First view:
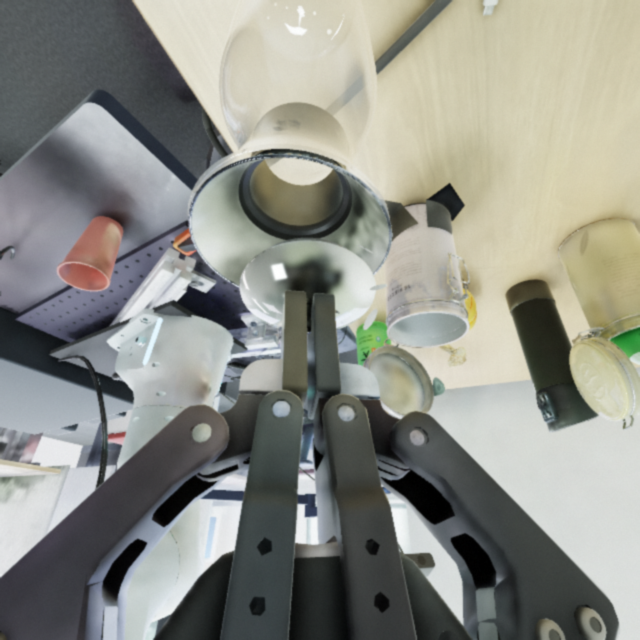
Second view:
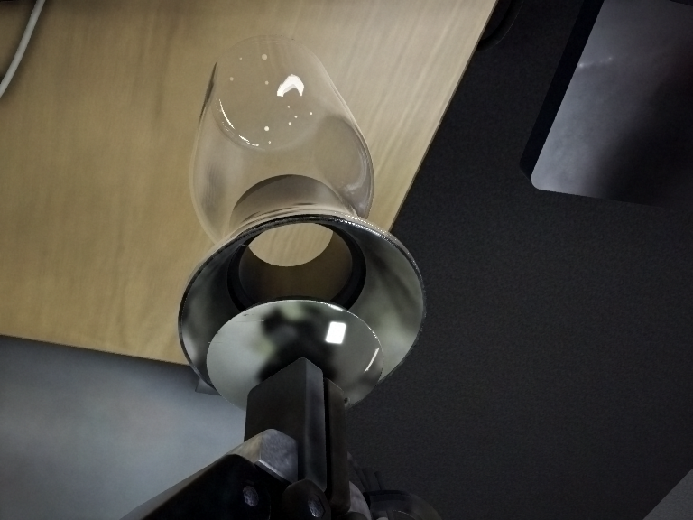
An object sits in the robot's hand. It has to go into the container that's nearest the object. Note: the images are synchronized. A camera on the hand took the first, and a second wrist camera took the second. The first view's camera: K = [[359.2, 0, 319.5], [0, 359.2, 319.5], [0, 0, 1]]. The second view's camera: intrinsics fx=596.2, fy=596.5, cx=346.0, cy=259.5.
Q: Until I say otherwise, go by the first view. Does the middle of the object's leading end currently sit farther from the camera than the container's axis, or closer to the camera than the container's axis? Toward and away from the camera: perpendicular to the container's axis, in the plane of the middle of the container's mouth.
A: farther

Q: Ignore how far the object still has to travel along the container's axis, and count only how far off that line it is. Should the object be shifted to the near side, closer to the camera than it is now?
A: Yes

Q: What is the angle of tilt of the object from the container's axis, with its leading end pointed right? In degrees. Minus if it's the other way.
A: -0.7

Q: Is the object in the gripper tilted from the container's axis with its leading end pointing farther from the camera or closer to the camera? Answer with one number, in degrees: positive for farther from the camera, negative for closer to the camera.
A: 7.0

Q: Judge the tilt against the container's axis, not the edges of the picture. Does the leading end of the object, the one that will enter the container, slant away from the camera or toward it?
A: away

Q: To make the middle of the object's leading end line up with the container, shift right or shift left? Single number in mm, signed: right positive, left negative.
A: -8.0

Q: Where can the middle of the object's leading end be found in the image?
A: [308, 280]

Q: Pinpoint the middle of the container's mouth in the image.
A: [290, 244]

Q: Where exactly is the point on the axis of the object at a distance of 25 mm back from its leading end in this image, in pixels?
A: [307, 332]

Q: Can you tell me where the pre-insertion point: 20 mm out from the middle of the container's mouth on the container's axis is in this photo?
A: [287, 282]

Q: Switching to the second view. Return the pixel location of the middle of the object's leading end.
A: [296, 348]

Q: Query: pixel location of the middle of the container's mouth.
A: [307, 325]

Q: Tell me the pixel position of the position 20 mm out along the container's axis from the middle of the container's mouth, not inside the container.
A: [314, 367]

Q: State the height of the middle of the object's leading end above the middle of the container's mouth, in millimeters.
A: 17.7 mm

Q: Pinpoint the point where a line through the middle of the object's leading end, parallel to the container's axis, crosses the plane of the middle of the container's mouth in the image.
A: [291, 311]

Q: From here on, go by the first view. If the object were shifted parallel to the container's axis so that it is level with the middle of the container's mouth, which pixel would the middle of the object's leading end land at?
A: [309, 246]

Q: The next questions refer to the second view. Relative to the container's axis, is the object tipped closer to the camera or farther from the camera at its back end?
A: farther

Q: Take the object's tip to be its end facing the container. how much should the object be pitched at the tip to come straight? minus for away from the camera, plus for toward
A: -3.8°
